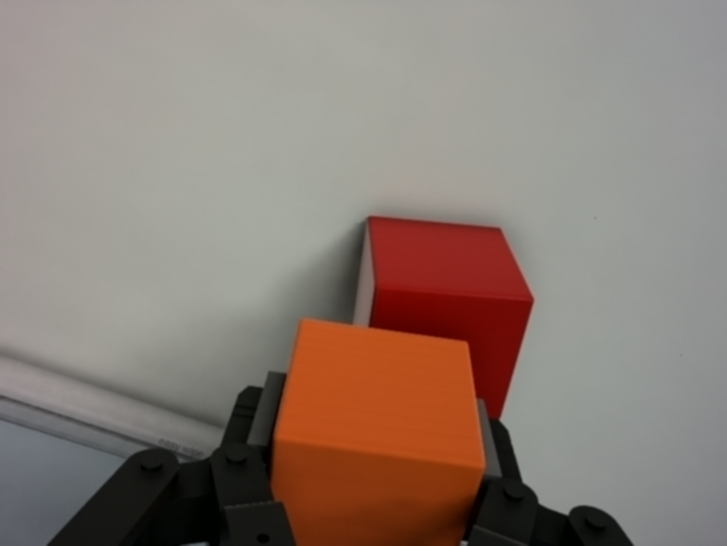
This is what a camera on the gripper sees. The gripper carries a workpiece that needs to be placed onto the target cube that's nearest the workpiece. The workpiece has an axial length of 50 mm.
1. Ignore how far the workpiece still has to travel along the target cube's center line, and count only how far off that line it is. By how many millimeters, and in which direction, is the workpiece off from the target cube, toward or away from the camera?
1.7 mm away from the camera
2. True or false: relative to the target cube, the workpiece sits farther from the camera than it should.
True
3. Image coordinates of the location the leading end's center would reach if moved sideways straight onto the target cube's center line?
[446, 378]
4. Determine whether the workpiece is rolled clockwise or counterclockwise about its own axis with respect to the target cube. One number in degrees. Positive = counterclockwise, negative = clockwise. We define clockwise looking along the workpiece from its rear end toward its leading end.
-1
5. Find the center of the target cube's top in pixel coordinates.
[442, 358]
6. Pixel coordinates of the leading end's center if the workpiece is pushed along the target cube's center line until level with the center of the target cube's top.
[370, 372]
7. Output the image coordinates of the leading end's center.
[372, 393]
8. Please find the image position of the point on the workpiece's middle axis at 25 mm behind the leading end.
[369, 451]
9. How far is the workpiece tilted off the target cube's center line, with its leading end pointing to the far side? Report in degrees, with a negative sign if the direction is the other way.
1
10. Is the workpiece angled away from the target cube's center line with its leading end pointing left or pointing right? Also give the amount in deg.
5° right
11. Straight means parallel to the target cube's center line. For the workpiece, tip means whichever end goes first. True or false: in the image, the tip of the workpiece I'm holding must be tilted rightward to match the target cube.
False
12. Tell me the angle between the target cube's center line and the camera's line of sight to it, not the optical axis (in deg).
38
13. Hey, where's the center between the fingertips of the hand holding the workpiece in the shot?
[370, 418]
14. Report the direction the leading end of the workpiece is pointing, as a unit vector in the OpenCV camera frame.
[0.05, -0.50, 0.87]
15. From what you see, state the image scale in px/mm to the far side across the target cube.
2.5
